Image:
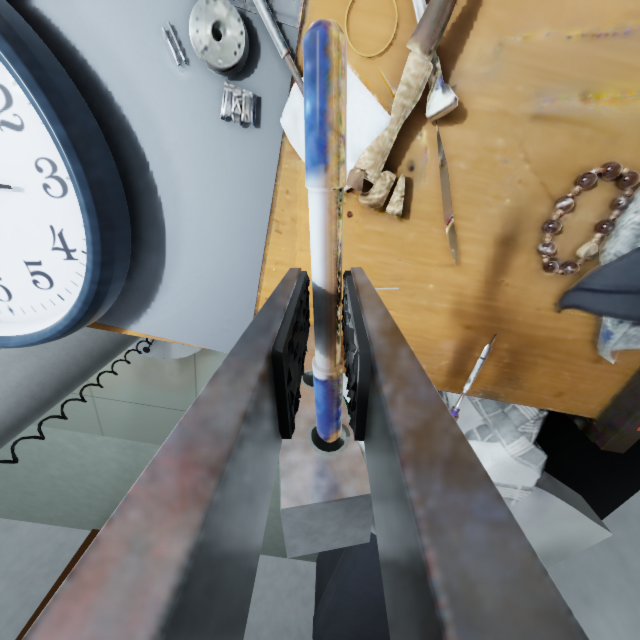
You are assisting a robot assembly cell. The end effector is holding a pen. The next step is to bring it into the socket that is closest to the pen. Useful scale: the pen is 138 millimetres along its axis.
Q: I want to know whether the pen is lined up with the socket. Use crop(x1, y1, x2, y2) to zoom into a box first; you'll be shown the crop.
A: crop(290, 350, 420, 480)
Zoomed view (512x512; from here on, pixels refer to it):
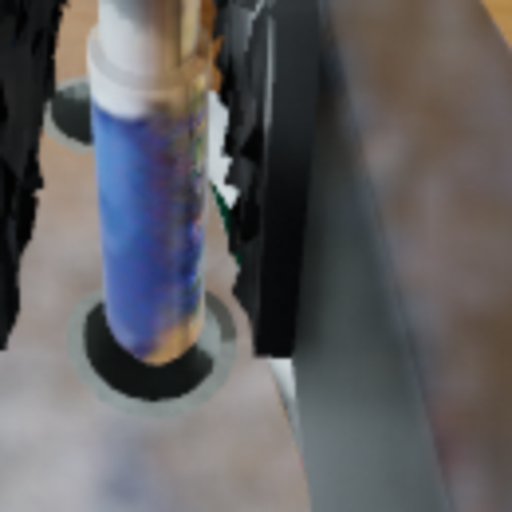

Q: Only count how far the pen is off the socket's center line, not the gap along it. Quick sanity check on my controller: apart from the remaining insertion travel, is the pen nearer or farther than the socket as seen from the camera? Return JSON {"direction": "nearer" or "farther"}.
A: {"direction": "nearer"}

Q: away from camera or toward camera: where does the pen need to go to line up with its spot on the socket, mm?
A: away from camera, 3 mm

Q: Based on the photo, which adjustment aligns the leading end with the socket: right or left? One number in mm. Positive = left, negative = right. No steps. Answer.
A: 0

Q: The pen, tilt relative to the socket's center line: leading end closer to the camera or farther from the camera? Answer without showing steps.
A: farther

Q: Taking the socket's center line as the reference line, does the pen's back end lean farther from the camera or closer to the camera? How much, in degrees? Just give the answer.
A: closer, 5 degrees

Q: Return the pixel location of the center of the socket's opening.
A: (150, 337)

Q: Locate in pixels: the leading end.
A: (154, 335)

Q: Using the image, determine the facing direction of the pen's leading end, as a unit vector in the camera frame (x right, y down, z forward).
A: [0.03, 0.85, 0.52]

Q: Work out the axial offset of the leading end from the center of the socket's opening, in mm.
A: 5 mm

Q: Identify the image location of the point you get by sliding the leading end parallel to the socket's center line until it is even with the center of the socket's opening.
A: (154, 361)

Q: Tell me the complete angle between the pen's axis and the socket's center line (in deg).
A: 5 degrees
